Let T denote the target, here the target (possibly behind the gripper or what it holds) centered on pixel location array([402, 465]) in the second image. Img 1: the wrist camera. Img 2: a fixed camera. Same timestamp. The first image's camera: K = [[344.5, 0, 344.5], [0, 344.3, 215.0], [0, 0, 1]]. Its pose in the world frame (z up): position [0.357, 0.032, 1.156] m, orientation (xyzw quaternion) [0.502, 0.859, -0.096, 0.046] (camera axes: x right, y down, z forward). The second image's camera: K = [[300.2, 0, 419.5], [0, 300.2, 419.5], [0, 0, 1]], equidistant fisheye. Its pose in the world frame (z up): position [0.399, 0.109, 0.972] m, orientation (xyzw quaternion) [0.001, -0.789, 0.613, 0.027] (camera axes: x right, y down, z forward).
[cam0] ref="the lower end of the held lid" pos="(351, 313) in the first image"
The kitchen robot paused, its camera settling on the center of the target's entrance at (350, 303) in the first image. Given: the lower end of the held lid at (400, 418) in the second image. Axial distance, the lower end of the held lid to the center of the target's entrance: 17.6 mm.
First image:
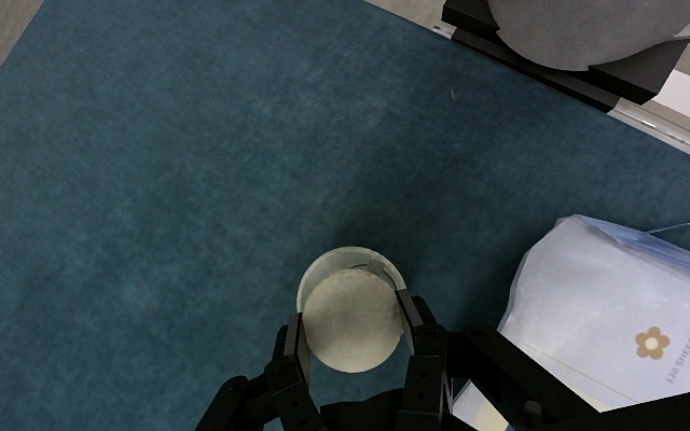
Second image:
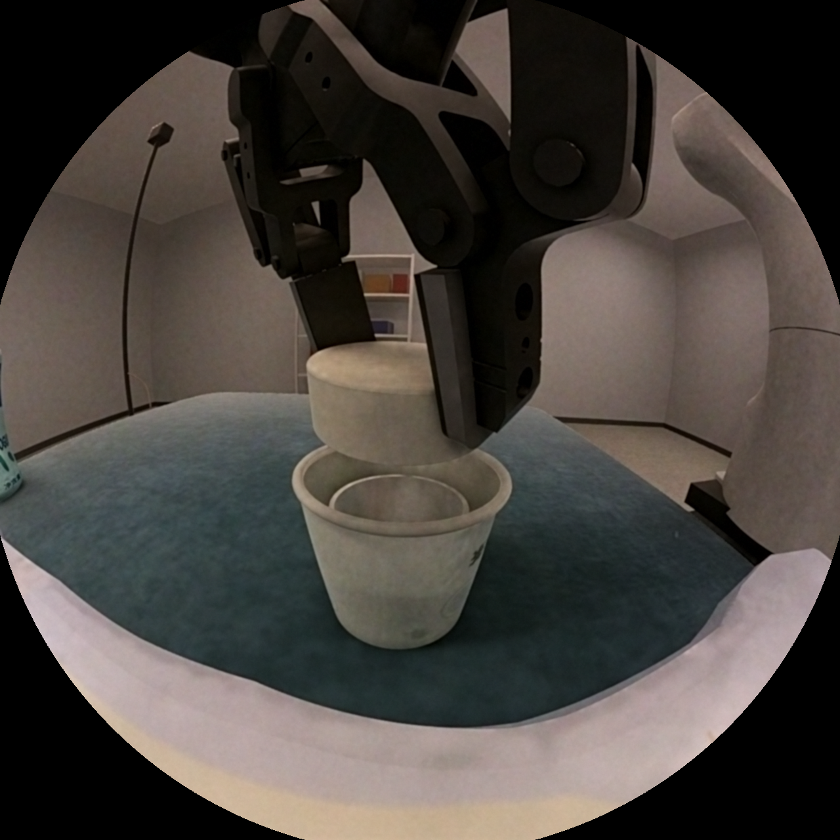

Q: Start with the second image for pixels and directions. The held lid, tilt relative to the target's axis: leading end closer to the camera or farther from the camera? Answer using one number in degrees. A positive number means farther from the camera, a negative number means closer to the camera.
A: 10
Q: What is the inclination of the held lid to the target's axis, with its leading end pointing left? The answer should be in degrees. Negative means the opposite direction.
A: 1
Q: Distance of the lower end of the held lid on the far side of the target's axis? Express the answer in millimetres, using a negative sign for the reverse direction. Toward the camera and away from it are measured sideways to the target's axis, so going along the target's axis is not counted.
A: -4.5
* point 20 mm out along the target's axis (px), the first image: (345, 308)
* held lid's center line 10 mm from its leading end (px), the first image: (352, 317)
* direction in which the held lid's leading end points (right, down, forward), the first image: [0.01, 0.05, 1.00]
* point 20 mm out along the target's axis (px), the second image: (404, 407)
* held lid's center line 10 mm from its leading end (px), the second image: (402, 387)
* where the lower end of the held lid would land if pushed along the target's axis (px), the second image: (399, 471)
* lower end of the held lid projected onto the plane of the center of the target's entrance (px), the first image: (356, 308)
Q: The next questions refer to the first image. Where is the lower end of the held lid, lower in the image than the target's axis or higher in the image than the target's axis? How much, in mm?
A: 3.0 mm lower
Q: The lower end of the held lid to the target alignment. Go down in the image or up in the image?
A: up
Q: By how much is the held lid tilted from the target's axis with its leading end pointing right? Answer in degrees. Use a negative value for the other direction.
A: -10
